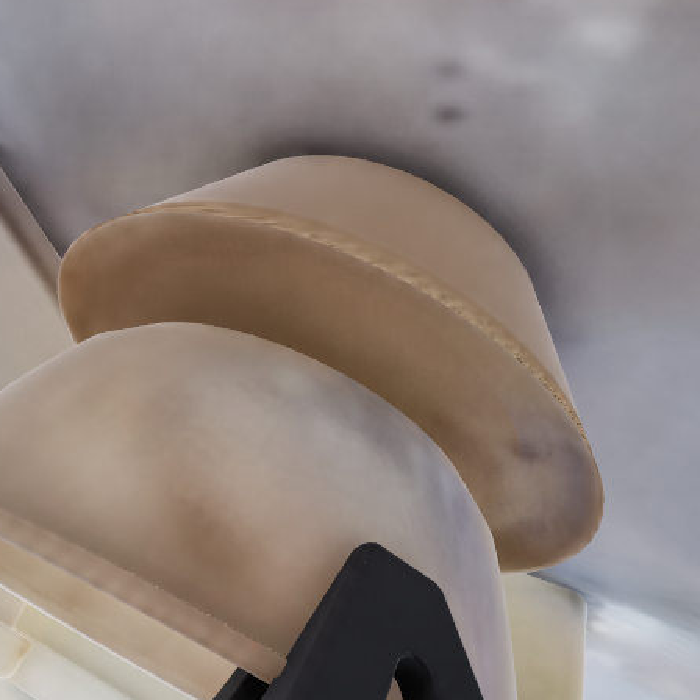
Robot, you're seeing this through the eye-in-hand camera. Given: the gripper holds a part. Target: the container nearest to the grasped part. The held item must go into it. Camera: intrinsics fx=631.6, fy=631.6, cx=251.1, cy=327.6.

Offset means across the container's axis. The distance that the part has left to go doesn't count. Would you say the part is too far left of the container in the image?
Yes
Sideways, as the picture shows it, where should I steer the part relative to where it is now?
Further right
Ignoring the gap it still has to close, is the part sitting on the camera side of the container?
No
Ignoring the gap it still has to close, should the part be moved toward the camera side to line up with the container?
Yes
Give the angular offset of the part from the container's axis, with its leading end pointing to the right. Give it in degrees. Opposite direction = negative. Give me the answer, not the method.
-1
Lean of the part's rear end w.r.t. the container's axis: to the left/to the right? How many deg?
right, 1°
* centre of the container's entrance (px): (295, 423)
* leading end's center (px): (276, 449)
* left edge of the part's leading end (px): (108, 363)
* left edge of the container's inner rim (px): (68, 303)
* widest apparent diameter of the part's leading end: 402 px
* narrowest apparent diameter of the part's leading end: 160 px
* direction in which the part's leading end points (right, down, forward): [0.43, -0.74, 0.52]
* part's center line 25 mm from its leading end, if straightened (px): (231, 535)
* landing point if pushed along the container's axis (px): (281, 439)
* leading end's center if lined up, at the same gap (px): (290, 433)
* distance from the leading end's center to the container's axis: 12.8 mm
